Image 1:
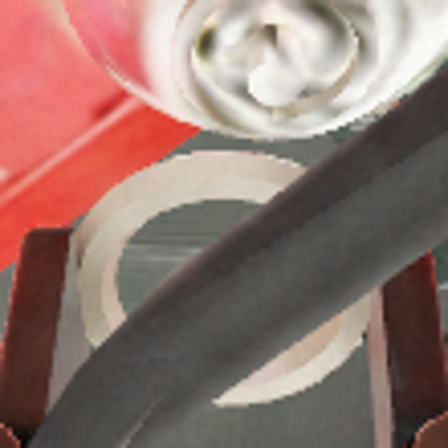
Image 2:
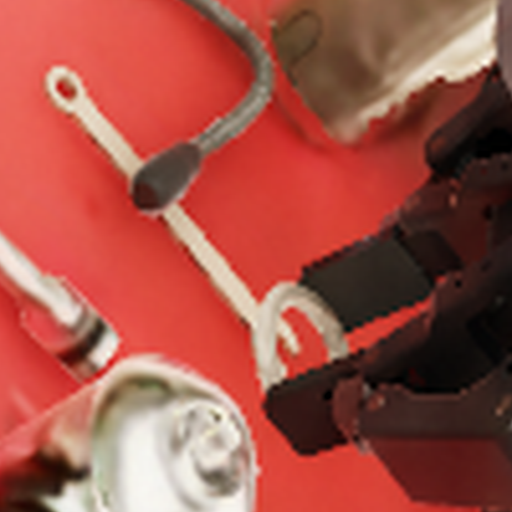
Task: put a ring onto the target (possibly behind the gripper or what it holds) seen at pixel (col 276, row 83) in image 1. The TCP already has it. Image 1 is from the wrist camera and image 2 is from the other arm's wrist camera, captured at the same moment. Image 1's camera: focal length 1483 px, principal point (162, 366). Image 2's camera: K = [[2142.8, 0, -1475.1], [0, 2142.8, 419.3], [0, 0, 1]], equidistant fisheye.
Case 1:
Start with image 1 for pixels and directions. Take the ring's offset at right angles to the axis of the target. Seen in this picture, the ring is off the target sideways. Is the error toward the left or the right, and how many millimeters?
Toward the left, 7.5 mm
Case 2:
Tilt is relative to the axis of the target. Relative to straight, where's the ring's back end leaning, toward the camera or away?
It's leaning toward the camera.
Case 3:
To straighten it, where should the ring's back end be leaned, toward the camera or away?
It should be leaned away from the camera.
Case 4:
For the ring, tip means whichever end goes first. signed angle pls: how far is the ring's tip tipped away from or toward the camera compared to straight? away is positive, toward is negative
+8°
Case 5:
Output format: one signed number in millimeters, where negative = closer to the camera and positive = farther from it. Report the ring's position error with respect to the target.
4.5
